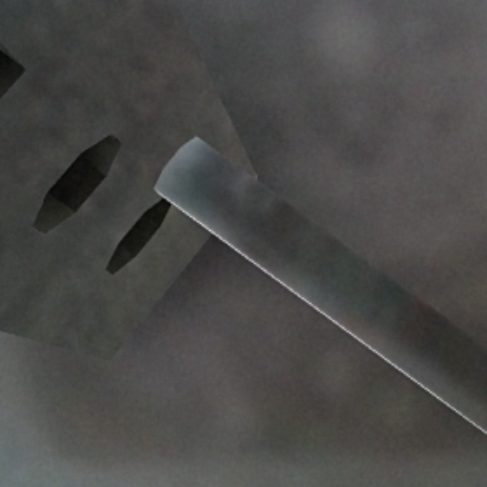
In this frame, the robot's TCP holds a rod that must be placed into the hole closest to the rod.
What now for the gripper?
Shift the rod 4.8 mm toward the bottom of the picture and 2.8 mm nearer to the camera. Then push it straight in.

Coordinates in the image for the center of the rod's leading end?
[177, 164]

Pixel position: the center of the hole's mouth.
[78, 183]

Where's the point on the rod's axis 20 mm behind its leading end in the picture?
[415, 338]

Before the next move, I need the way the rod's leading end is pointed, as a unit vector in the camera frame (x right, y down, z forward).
[-0.82, -0.57, 0.10]

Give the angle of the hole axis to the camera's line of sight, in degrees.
73.0 degrees

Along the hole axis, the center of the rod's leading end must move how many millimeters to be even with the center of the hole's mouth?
3.6 mm

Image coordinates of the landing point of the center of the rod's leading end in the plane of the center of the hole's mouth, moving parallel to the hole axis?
[135, 133]

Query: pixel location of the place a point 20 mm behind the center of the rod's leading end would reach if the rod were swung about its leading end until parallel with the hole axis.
[412, 341]
